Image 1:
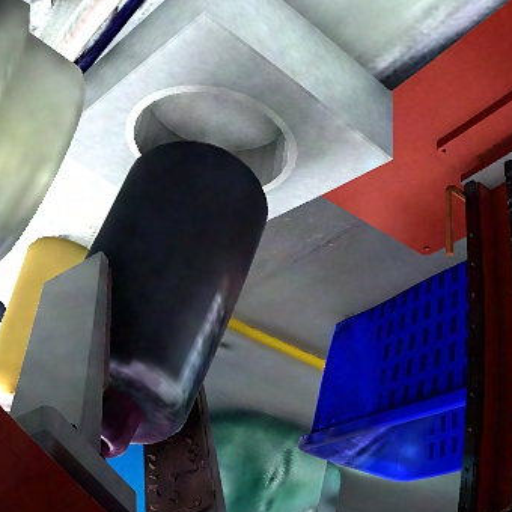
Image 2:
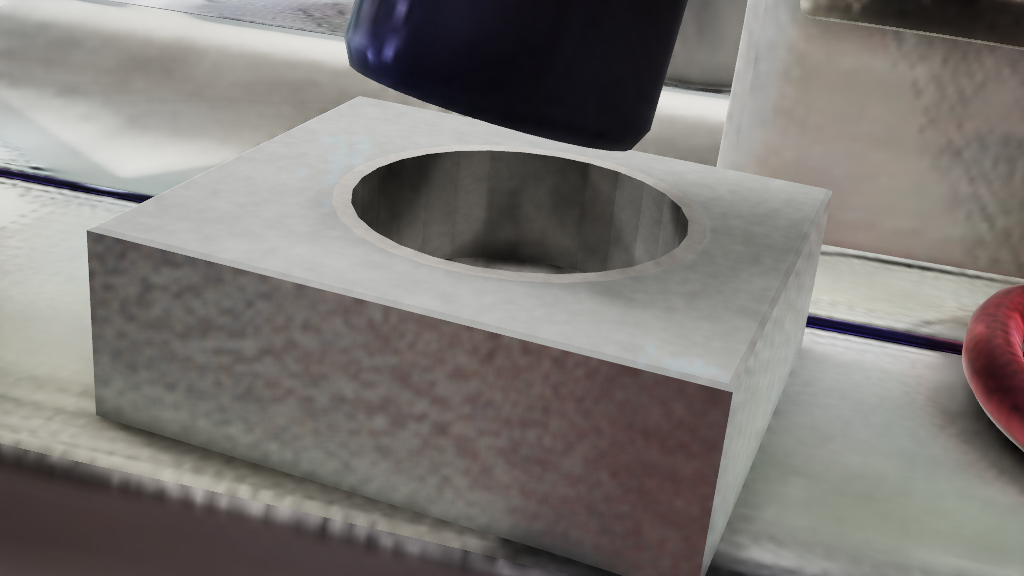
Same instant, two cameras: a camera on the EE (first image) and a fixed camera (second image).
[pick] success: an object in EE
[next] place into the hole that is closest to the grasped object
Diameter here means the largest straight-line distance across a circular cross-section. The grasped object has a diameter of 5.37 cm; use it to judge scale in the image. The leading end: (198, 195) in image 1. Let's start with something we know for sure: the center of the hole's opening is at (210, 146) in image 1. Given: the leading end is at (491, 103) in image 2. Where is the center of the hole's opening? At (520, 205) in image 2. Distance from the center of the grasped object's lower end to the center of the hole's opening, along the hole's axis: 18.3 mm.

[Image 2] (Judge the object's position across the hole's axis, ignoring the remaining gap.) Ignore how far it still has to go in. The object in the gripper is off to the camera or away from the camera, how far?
To the camera, 1.4 mm.

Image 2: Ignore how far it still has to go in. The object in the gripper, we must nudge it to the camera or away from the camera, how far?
Away from the camera, 1.4 mm.

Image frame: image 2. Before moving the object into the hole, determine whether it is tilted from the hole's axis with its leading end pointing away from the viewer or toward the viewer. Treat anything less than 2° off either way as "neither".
Toward

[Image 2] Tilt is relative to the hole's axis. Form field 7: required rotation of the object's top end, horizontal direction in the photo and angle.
Left, 12°

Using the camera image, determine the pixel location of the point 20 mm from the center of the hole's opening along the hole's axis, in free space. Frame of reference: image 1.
(200, 189)

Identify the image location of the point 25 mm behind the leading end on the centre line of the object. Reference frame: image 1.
(179, 241)

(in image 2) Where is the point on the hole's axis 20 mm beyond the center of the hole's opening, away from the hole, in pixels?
(530, 95)

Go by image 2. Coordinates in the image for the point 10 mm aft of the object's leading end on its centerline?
(508, 46)

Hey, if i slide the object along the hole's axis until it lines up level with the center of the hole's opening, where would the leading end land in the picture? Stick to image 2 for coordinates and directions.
(483, 204)

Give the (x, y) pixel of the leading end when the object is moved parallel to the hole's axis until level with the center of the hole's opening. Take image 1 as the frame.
(207, 157)

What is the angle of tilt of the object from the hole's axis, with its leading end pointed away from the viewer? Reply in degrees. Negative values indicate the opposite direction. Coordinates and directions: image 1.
14

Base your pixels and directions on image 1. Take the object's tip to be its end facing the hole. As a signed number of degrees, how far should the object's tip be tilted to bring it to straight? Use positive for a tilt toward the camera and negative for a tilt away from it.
+14°

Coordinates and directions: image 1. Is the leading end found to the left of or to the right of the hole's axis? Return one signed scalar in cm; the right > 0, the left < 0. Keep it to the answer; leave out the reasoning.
-0.01
